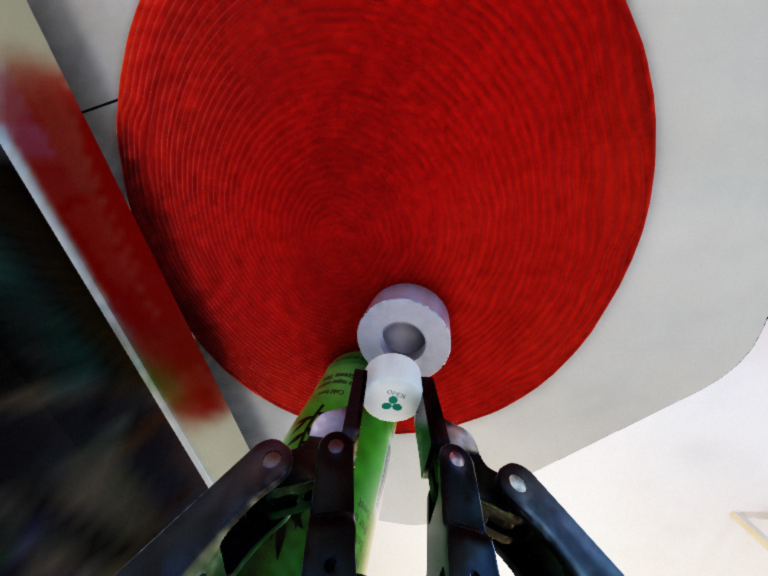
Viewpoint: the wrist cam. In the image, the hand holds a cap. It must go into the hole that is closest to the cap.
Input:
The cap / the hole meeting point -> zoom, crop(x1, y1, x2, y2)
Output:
crop(330, 290, 470, 430)
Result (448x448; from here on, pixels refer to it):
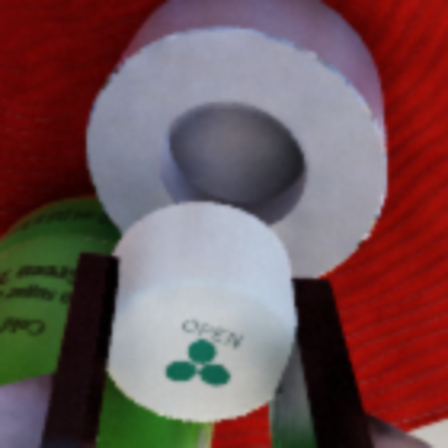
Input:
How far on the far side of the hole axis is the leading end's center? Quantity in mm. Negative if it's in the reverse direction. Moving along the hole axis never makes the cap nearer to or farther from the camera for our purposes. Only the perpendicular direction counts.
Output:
-1.6
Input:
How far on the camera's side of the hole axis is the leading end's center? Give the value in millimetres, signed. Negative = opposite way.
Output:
1.6
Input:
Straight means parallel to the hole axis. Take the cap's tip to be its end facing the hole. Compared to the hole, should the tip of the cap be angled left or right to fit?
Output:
Right.
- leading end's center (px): (199, 270)
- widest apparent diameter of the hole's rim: 151 px
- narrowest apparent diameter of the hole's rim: 127 px
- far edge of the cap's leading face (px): (182, 335)
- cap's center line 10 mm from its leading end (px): (200, 317)
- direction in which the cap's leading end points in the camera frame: [0.03, -0.40, 0.91]
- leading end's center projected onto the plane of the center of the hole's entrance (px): (228, 161)
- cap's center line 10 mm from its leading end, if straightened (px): (188, 313)
